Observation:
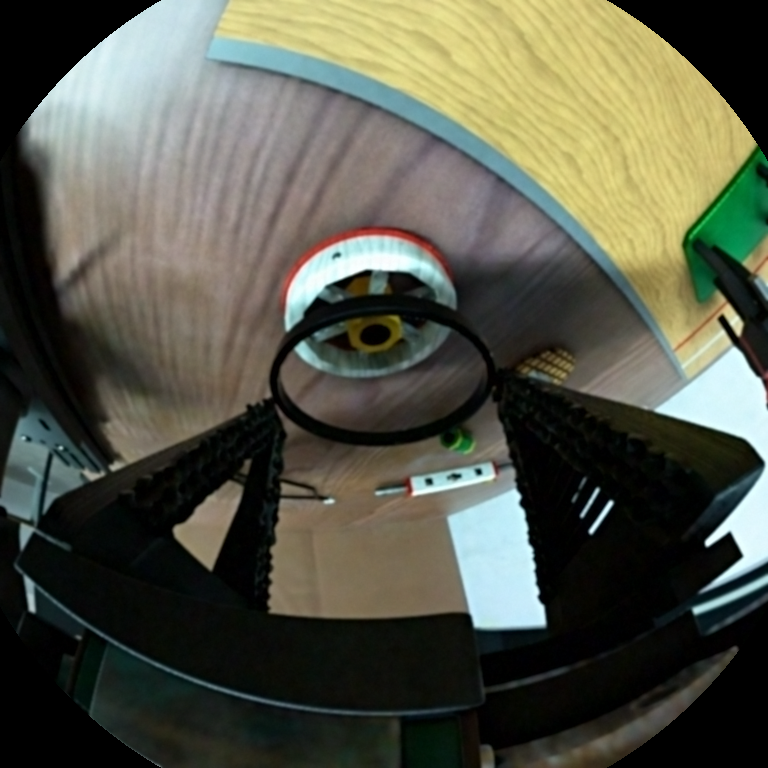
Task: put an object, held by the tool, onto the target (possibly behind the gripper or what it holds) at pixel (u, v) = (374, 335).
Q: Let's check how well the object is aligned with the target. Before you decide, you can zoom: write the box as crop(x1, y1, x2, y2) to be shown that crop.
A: crop(190, 220, 490, 520)
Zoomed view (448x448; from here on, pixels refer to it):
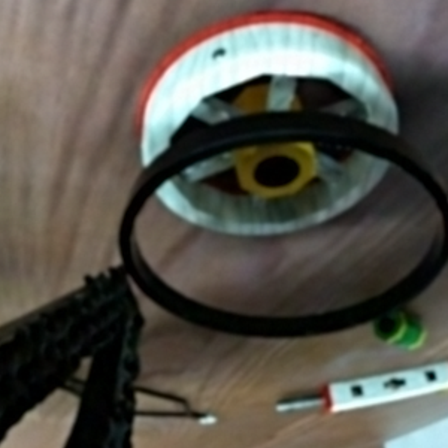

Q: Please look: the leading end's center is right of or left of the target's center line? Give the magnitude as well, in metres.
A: 0.0005 m left

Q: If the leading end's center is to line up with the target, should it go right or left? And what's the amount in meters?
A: 0.0005 m right

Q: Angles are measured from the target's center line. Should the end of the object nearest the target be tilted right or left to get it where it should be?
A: left

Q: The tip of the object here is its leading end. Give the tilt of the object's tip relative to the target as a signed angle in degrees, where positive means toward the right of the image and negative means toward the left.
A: +6°

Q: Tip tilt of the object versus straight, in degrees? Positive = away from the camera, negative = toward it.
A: +4°
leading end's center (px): [287, 243]
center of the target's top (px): [276, 172]
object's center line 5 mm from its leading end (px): [288, 262]
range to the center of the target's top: 11.3 cm
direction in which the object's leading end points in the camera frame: [-0.04, -0.80, 0.60]
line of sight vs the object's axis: 53 degrees
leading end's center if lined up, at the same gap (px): [290, 242]
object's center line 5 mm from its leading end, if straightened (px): [291, 262]
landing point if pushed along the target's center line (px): [274, 173]
